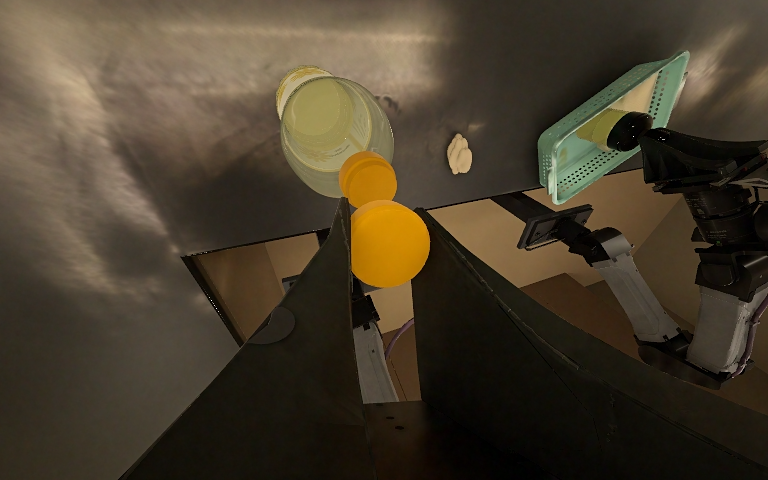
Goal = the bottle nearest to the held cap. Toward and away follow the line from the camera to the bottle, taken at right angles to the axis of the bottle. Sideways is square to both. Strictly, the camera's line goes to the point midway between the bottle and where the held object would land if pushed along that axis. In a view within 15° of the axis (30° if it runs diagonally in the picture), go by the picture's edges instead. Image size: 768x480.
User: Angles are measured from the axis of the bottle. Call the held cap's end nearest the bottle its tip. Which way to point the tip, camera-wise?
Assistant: Toward the camera.
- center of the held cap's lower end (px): (381, 238)
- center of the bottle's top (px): (374, 190)
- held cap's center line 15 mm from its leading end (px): (389, 249)
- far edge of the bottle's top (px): (385, 207)
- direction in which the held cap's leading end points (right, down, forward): [-0.20, -0.28, 0.94]
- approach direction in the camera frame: [-0.35, -0.58, 0.74]
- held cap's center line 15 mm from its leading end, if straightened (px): (395, 260)
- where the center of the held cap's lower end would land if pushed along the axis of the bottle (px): (358, 199)
